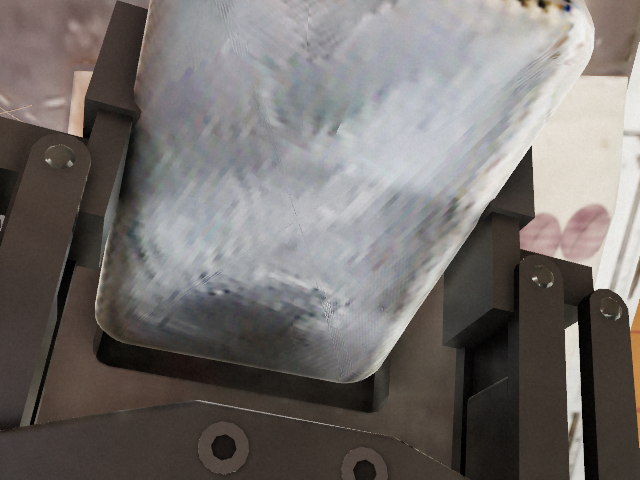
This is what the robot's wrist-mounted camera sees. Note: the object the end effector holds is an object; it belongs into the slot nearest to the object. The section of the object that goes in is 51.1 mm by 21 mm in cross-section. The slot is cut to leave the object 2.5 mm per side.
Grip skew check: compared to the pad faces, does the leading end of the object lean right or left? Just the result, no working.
Right
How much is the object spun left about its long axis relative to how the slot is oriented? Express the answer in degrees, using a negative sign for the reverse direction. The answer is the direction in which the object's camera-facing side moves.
-1
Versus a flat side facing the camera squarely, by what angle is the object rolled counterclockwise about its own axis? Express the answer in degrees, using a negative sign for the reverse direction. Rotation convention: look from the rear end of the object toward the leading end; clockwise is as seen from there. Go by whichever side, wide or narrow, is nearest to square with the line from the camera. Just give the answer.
10
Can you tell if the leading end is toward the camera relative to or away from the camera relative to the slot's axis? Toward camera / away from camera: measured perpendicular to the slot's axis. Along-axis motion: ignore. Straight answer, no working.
Toward
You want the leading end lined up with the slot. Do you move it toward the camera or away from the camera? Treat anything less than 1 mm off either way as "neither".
Away
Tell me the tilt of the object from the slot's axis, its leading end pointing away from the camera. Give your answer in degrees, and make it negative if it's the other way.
-12
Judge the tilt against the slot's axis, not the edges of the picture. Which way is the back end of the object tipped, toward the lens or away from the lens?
Away from the lens
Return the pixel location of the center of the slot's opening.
[252, 326]
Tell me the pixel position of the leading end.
[241, 324]
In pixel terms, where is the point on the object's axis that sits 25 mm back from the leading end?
[272, 234]
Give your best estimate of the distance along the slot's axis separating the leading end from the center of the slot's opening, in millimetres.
3.3 mm
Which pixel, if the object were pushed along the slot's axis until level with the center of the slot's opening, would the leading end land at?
[238, 331]
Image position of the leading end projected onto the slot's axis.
[255, 319]
